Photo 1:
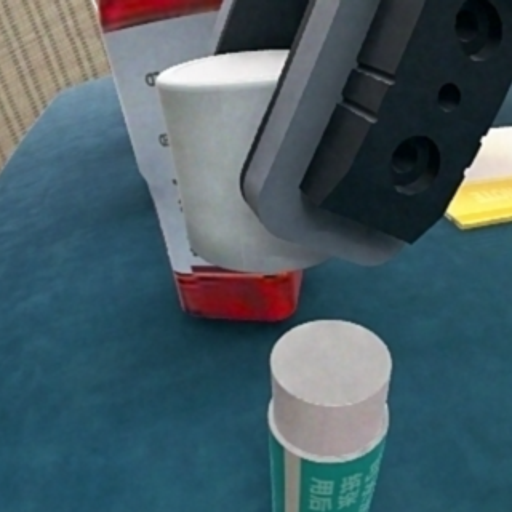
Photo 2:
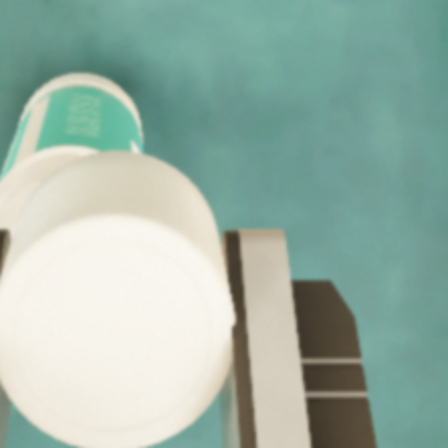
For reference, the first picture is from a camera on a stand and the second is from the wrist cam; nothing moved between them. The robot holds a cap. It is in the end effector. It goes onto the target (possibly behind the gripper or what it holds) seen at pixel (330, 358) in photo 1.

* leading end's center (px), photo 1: (267, 229)
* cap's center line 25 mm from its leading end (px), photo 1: (249, 70)
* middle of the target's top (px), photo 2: (65, 253)
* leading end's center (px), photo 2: (116, 251)
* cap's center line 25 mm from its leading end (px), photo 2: (112, 332)
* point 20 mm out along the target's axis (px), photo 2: (58, 301)
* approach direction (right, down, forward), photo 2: [-0.04, -0.08, 1.00]
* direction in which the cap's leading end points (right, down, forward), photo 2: [-0.03, -0.12, 0.99]
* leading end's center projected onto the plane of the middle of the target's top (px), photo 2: (116, 202)
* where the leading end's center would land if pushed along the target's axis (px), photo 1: (279, 343)

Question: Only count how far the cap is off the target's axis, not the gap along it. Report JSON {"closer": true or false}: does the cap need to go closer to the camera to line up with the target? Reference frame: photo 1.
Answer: {"closer": true}

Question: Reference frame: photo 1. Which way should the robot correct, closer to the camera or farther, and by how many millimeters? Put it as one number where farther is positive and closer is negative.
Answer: -4.2 mm

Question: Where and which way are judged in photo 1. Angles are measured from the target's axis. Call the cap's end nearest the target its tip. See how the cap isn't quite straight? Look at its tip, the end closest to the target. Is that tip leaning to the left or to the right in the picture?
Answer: Left

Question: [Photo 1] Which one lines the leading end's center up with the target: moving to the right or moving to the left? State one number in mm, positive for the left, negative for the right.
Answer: -9.3

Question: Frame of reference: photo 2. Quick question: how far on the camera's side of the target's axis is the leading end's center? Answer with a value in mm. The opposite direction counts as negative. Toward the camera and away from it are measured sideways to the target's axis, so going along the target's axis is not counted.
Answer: 7.8

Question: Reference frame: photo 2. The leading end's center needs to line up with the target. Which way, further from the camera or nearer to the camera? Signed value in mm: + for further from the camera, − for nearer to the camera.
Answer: 7.8
